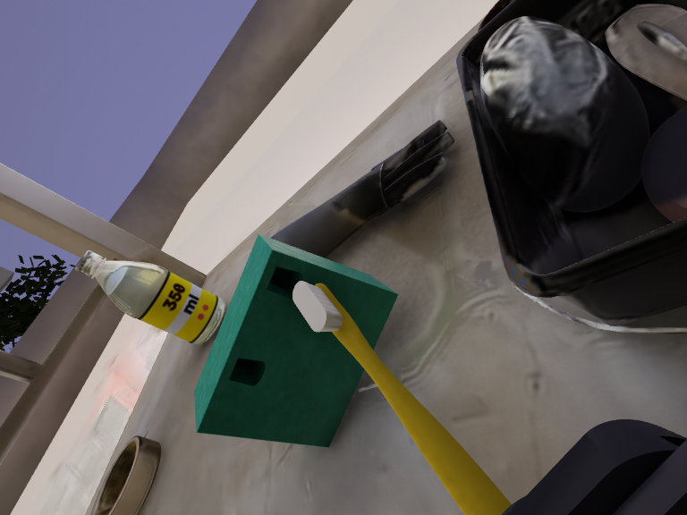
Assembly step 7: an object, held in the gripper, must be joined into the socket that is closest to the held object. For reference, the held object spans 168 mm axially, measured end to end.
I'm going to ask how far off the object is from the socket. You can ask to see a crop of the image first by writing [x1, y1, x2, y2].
[240, 240, 370, 370]
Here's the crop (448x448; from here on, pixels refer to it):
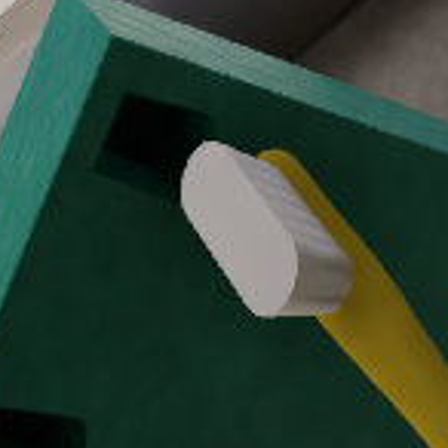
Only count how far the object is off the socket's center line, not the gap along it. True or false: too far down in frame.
False
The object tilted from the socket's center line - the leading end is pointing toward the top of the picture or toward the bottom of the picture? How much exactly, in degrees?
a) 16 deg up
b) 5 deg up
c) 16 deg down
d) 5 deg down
a
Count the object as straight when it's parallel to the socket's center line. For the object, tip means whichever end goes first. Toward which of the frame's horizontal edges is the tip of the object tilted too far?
Toward the top edge
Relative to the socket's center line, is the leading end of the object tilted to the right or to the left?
left
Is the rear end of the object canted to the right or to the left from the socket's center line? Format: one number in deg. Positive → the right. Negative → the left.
8
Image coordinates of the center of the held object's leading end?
[227, 164]
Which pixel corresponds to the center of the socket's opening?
[159, 148]
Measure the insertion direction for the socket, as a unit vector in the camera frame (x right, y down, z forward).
[-0.37, -0.25, 0.89]
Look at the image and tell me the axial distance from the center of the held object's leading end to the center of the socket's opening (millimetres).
17.4
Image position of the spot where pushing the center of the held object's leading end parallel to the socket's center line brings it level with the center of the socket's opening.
[193, 126]
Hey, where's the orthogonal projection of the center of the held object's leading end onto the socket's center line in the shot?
[190, 188]
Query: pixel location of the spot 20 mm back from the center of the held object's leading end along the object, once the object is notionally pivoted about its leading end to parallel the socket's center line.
[275, 218]
